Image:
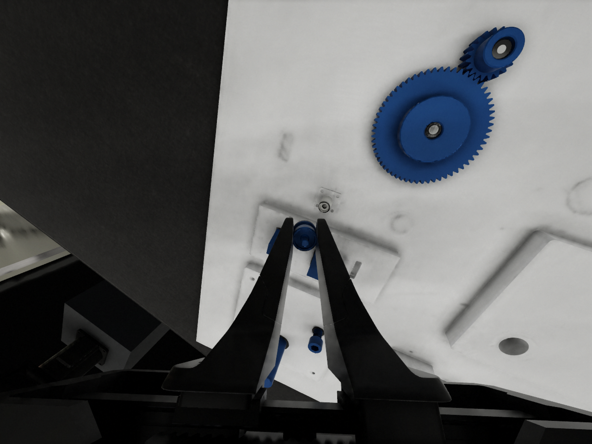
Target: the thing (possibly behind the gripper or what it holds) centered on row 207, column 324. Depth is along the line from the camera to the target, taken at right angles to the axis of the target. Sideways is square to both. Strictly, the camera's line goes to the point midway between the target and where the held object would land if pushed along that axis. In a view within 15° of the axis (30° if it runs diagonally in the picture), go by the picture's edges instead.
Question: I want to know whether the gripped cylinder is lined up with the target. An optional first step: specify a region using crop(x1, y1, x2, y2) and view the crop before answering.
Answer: crop(250, 190, 350, 290)
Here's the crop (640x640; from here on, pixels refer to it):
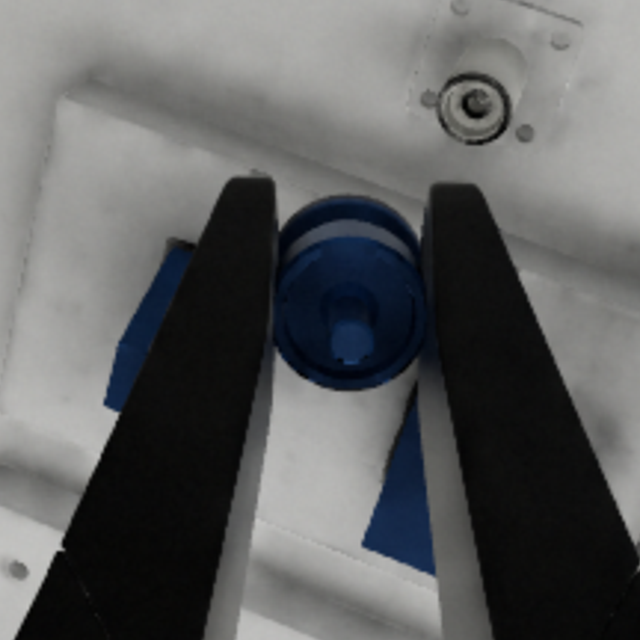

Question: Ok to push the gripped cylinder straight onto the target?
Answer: No. Swing the gripped cylinder's tail end 8° left and 15° to the far side, pivoting on its leading end. Shift the gripped cylinder 0.35 cm right and 0.75 cm to the near side. Then guide it straight on.

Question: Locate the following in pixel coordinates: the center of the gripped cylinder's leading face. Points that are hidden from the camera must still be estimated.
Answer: (346, 269)

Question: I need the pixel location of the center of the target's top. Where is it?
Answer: (473, 110)

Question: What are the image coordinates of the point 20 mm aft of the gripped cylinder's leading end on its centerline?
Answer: (350, 335)

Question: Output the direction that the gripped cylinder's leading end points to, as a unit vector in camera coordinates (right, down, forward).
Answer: [0.03, -0.21, 0.98]

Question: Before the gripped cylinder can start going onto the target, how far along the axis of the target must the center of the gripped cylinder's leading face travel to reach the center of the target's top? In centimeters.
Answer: 3.26 cm

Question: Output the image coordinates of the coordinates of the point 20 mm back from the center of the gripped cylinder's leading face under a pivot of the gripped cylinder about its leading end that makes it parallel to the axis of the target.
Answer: (287, 373)
